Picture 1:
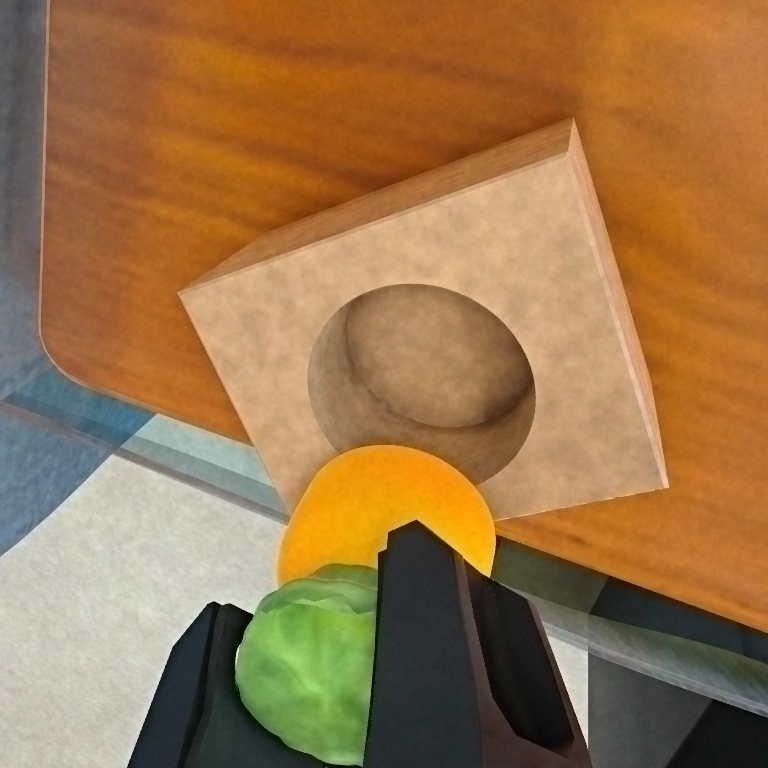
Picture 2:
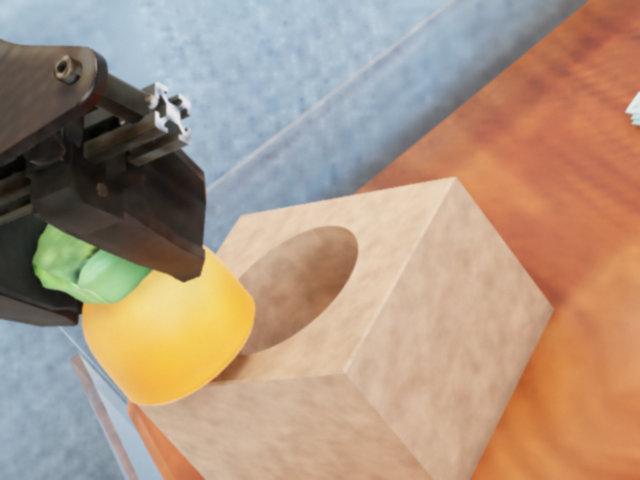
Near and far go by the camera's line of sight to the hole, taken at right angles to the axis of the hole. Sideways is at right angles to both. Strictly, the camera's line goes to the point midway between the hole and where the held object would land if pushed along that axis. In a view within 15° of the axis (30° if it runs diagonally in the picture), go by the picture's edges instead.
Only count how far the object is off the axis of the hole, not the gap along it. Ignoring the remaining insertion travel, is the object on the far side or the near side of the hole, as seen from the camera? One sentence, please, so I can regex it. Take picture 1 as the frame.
It is on the far side.
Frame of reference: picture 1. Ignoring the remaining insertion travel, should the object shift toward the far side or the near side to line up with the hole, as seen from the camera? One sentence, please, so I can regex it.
It should shift toward the near side.
